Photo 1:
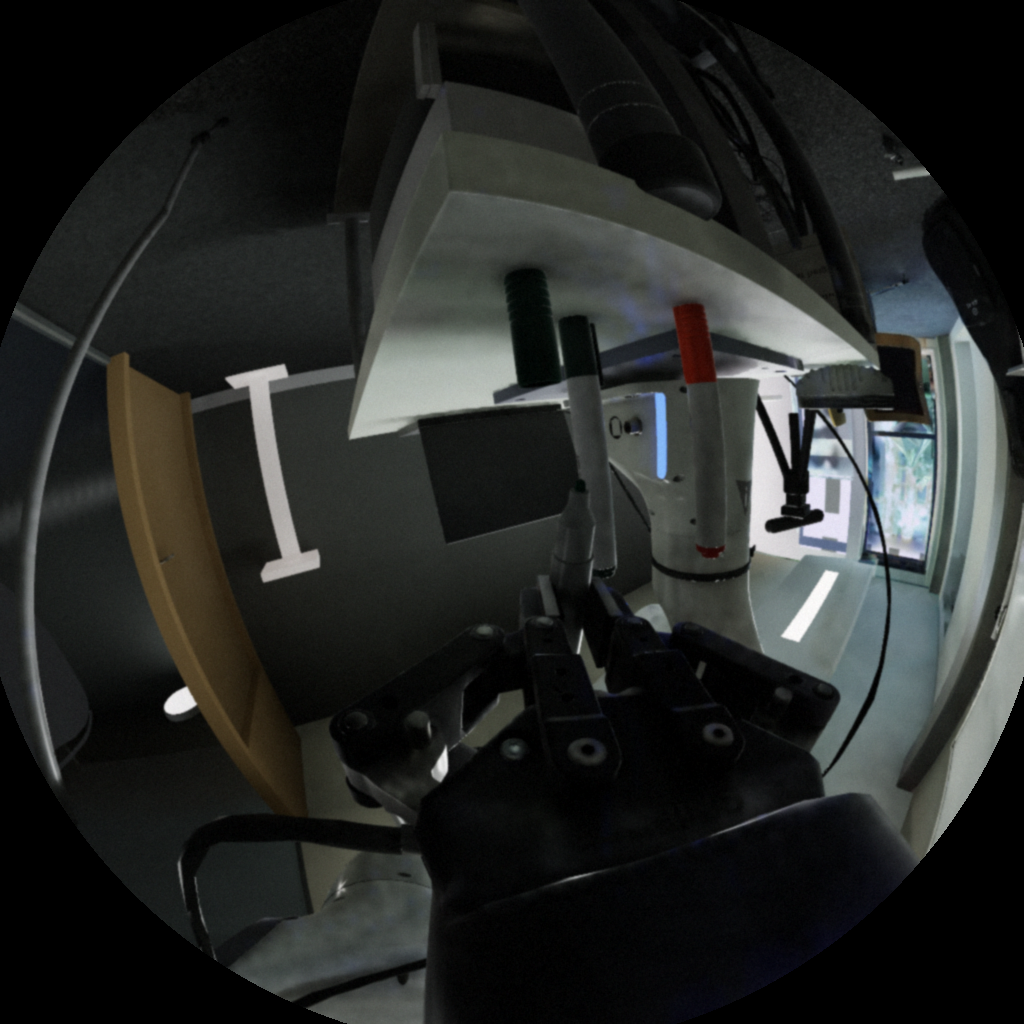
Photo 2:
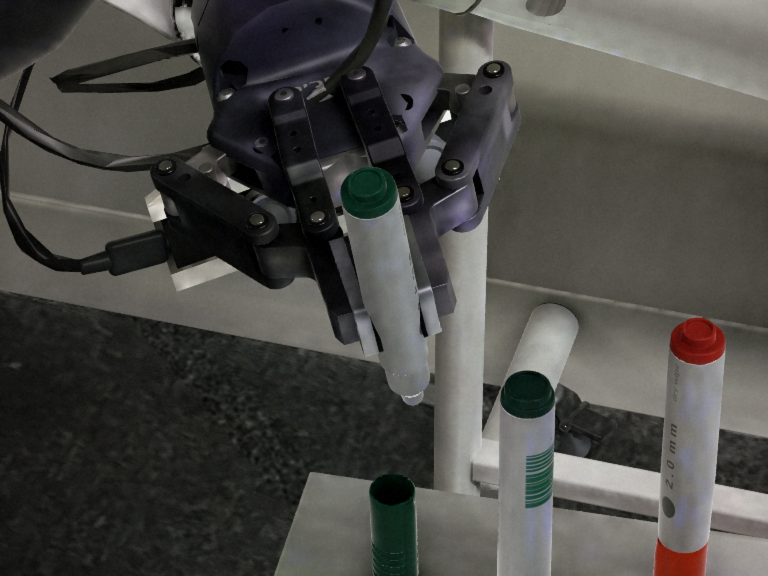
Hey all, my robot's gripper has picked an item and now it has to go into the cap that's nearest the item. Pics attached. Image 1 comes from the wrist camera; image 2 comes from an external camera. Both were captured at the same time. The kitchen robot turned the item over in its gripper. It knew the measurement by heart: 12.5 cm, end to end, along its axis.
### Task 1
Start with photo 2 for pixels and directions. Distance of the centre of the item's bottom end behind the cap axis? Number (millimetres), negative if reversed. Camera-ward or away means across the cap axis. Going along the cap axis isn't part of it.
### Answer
6
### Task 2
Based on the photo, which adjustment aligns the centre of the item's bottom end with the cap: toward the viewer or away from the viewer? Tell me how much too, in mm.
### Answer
toward, 6 mm
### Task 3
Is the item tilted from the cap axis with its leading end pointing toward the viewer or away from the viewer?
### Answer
away
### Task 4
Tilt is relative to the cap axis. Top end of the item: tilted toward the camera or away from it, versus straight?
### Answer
Toward
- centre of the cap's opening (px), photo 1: (540, 383)
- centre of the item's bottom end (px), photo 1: (581, 479)
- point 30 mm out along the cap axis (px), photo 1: (552, 466)
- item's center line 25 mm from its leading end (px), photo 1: (574, 542)
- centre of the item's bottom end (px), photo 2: (414, 403)
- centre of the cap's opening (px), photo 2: (392, 489)
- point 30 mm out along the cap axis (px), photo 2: (391, 427)
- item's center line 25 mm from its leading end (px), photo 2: (405, 363)
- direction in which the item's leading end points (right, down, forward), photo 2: [0.12, 0.56, 0.82]
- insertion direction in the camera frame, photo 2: [0.01, 0.75, 0.66]
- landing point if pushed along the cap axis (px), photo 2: (414, 477)
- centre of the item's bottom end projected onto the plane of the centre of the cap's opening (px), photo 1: (567, 379)
